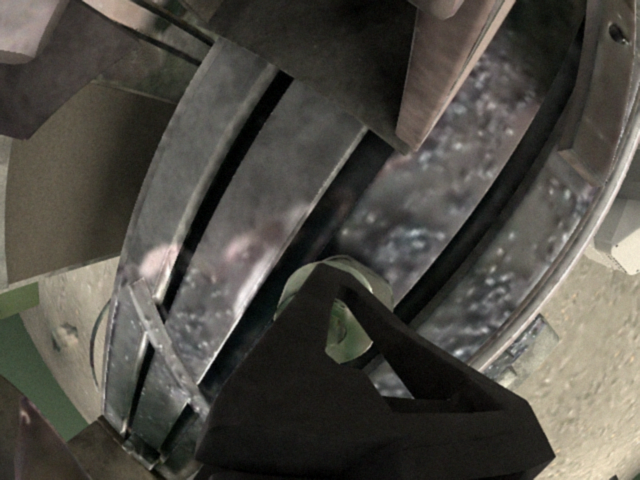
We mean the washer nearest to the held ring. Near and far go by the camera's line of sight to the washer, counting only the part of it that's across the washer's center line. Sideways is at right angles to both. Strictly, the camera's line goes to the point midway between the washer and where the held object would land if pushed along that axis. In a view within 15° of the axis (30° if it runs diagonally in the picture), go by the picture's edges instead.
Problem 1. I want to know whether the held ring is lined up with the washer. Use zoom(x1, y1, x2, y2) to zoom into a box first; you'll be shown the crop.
zoom(240, 200, 450, 410)
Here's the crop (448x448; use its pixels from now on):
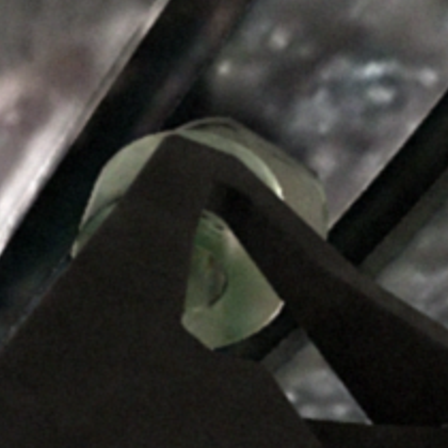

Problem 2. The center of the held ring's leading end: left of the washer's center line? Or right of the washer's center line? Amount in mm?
left, 7.8 mm

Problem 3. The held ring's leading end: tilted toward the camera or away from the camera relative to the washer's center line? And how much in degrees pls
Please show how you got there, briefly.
Leading end at (187, 214)
10 mm back along its center line: (184, 243)
If it were straight, that would be at (175, 233)
The difference has a component of 6.1 px away from the camera
At about 4.49 px/mm, that's 6.1 / 4.49 = 1.4 mm
Its back end leans asin(1.4 / 10) = 8° that way, so its leading end points toward the camera
Answer: toward, 8°

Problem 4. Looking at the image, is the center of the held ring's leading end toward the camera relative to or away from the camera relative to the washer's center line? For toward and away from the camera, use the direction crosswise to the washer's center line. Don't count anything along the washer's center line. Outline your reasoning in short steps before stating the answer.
Leading end at (187, 214), washer at (223, 223)
Gap along the axis ≈ 8.5 mm
Pushed straight on, it lands at (196, 199)
Its miss has a component of 8.3 px toward the camera
Scale that way ≈ 4.07 px/mm
Offset = 8.3 / 4.07 = 2.0 mm
Answer: toward
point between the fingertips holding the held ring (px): (155, 235)
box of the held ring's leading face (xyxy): [93, 128, 284, 285]
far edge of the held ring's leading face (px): (151, 277)
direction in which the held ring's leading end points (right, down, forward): [0.09, -0.40, 0.91]
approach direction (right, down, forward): [0.26, -0.18, 0.95]
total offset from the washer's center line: 8.1 mm
